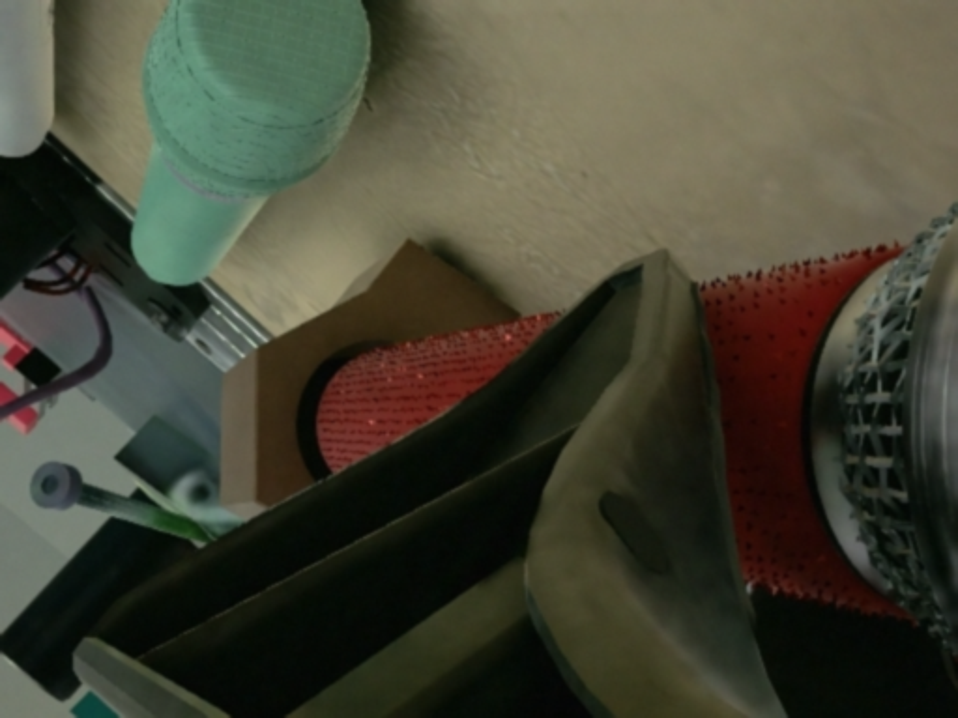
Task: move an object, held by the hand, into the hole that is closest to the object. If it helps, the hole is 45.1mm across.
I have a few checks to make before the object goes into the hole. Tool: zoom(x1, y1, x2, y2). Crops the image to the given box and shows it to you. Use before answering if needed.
zoom(240, 310, 550, 620)
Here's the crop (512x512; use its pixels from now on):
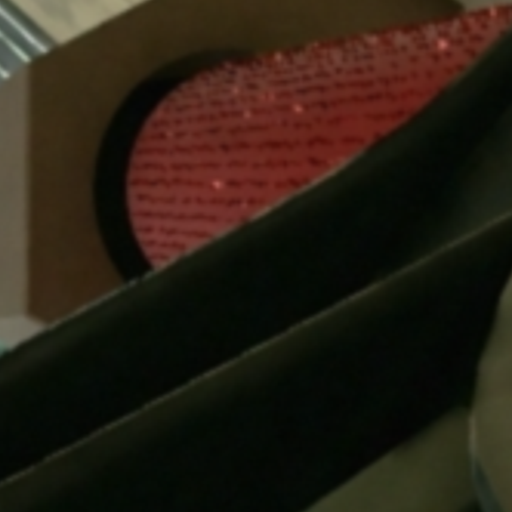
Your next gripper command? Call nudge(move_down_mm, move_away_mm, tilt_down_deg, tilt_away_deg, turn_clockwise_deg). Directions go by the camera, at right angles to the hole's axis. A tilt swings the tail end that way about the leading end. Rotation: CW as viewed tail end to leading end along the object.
nudge(0.1, -0.8, -5, 1, 0)
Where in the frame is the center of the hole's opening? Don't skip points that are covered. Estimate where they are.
(236, 191)
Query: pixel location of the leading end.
(245, 187)
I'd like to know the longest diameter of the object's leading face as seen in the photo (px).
245 px
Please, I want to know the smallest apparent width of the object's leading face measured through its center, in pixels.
232 px
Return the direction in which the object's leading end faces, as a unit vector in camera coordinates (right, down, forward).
[-0.38, 0.05, 0.92]
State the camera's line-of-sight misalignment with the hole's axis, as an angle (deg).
18°
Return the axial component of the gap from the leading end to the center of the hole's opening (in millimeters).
2.3 mm
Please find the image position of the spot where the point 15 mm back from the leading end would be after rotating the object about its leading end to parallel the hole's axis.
(276, 178)
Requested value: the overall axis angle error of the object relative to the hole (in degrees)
5°
